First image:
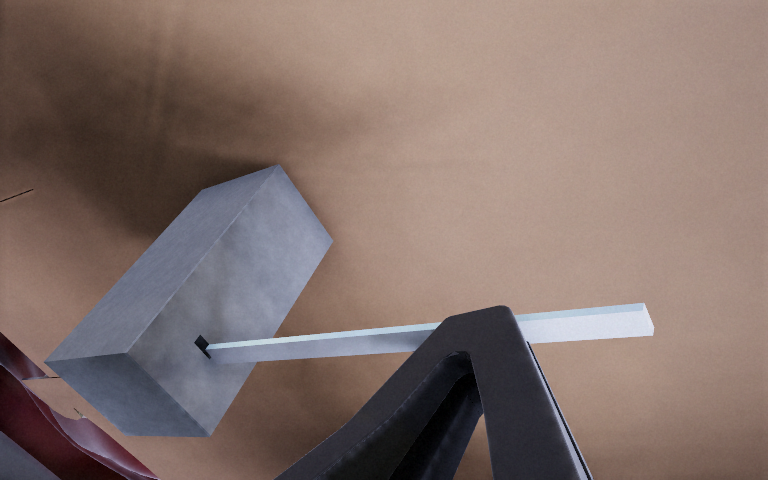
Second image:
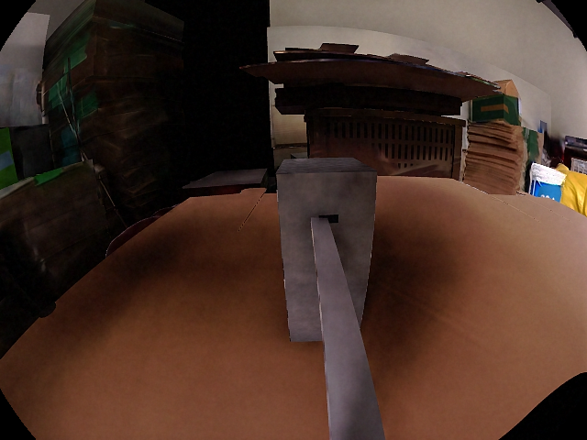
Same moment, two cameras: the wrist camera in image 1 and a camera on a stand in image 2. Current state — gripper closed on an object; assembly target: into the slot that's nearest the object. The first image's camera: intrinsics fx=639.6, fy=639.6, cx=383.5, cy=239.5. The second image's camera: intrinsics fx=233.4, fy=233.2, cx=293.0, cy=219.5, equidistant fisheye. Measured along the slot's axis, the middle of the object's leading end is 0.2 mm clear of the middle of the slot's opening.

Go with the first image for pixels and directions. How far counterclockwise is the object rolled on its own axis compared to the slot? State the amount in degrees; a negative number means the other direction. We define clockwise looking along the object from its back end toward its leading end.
-3
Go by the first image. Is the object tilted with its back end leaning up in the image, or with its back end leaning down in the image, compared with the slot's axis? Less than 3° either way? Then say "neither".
neither
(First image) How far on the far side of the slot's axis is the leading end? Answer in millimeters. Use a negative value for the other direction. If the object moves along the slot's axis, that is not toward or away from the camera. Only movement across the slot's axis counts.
3
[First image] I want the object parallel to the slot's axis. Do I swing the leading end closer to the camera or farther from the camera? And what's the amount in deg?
Closer, 1°
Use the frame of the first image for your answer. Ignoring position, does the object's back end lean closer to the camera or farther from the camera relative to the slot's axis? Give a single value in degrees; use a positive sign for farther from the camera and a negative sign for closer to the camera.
-1
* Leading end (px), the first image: x=213, y=354
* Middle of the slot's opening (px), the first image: x=204, y=347
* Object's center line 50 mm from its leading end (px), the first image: x=344, y=343
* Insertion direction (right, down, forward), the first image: [-0.80, 0.17, 0.58]
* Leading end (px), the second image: x=319, y=220
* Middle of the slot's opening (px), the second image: x=328, y=219
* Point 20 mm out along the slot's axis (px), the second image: x=336, y=244
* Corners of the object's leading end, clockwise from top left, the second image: x=310, y=217, x=327, y=217, x=327, y=223, x=310, y=222
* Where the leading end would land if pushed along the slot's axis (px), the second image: x=319, y=220
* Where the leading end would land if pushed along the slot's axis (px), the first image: x=212, y=354
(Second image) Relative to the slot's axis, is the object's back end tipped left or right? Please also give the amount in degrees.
0°
